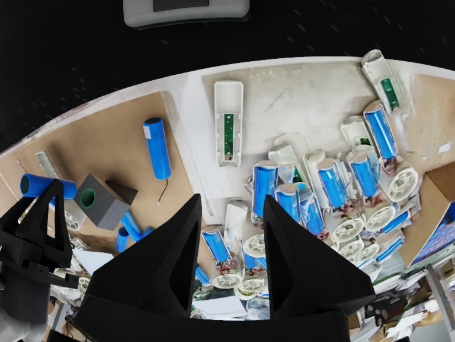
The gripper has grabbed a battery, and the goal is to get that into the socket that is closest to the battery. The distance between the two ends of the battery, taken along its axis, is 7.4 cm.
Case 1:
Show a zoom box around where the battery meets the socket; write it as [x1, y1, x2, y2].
[10, 120, 110, 220]
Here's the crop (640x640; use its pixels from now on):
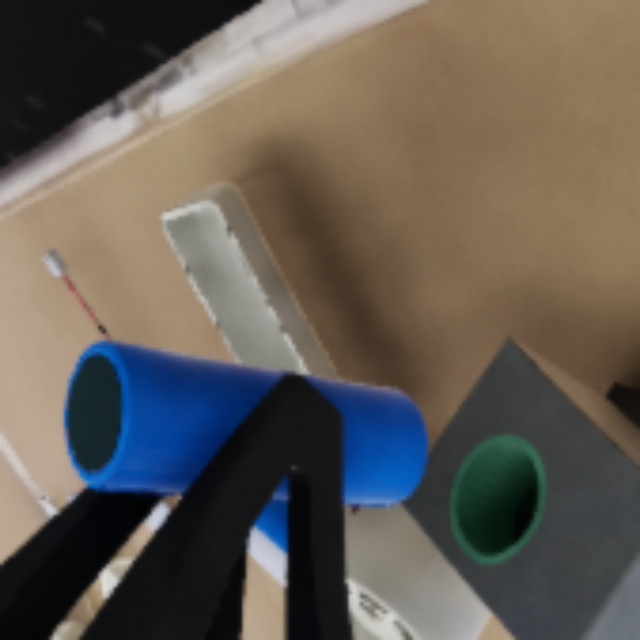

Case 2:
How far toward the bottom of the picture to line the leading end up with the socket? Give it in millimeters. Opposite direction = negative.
0.5

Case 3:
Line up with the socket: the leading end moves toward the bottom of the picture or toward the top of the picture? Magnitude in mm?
Down, 0.5 mm

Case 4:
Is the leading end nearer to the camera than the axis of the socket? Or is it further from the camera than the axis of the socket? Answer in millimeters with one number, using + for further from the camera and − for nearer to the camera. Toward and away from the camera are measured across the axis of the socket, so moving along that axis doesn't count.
7.9

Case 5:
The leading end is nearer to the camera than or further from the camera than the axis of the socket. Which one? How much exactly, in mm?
Further, 7.9 mm
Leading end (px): (392, 448)
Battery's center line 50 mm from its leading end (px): (202, 427)
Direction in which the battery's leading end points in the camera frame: [0.02, 0.14, 0.99]
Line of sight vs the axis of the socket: 42 degrees
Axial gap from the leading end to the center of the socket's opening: 26.7 mm
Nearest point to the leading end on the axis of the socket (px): (416, 462)
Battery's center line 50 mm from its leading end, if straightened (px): (214, 358)
